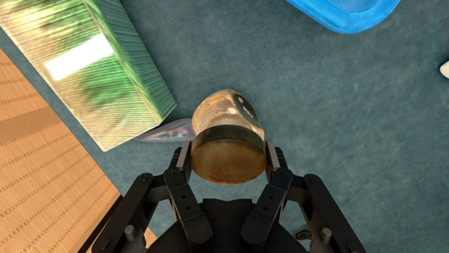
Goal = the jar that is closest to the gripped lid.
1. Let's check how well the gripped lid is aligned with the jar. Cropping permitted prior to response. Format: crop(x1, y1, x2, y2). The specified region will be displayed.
crop(160, 80, 290, 210)
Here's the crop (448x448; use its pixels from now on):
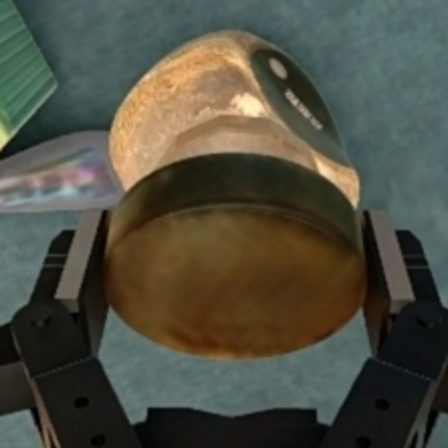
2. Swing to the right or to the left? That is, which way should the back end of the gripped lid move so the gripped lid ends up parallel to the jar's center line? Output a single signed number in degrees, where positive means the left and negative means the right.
-1
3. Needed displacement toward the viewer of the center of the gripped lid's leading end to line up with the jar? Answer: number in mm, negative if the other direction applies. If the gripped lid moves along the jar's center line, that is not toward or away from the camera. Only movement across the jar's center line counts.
-9.7
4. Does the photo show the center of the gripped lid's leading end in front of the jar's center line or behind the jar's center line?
In front
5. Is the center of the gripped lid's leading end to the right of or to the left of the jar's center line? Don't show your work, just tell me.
Left
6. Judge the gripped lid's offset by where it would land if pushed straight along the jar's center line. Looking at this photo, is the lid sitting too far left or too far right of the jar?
It's sitting too far left.
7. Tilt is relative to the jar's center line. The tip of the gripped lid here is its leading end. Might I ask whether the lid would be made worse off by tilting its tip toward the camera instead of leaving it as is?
Yes
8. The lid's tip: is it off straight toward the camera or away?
Toward, by 26°.
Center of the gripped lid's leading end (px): (235, 238)
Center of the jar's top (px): (238, 216)
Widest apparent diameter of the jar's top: 185 px
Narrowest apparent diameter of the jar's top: 169 px
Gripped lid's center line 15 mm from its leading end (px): (234, 285)
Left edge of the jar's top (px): (145, 217)
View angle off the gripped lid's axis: 51 degrees
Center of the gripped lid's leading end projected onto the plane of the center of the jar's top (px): (234, 187)
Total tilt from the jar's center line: 26 degrees
